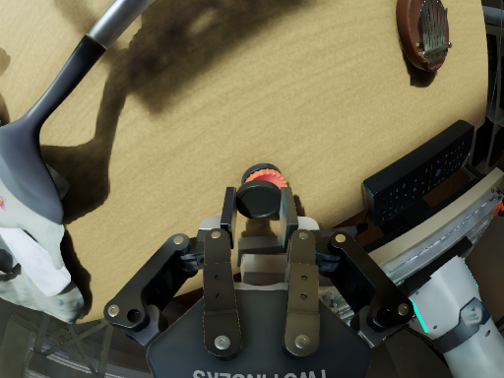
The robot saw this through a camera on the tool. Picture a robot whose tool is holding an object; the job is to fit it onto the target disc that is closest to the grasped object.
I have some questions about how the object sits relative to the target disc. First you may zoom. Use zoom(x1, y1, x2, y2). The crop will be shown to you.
zoom(200, 120, 320, 240)
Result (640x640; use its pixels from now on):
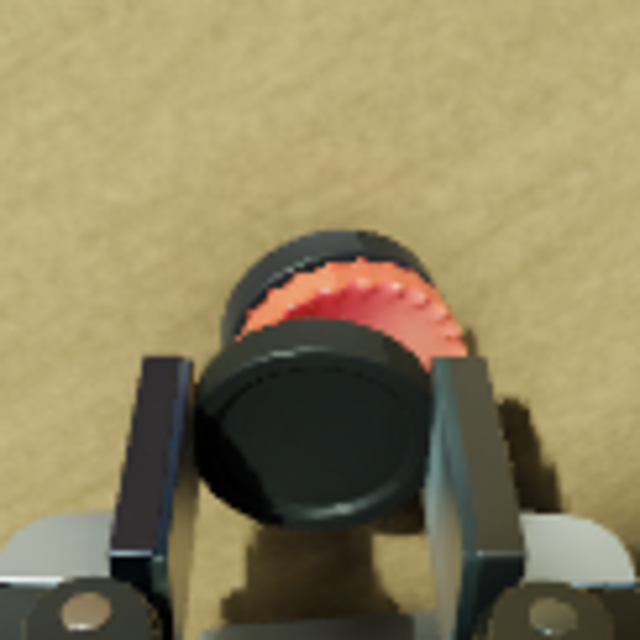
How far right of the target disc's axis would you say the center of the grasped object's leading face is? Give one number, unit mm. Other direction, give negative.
-6.2
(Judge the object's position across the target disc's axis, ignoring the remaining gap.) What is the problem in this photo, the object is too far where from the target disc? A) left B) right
A
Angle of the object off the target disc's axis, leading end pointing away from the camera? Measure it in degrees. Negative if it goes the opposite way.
-1
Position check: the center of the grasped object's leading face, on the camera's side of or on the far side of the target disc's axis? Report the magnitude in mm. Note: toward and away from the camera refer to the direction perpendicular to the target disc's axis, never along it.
2.3 mm to the camera's side
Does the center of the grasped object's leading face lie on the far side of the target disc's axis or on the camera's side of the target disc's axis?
Camera's side
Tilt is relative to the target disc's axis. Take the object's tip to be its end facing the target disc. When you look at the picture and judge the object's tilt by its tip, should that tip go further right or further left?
The tip should go further left.
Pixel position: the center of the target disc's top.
(354, 384)
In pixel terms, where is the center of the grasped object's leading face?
(315, 412)
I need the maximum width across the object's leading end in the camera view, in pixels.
246
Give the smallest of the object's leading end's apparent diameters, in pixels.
181
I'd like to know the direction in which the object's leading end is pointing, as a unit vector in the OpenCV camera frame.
[0.02, -0.65, 0.76]
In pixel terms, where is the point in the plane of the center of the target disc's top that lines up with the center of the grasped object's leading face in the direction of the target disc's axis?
(306, 386)
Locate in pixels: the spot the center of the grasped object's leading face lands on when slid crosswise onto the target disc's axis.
(364, 409)
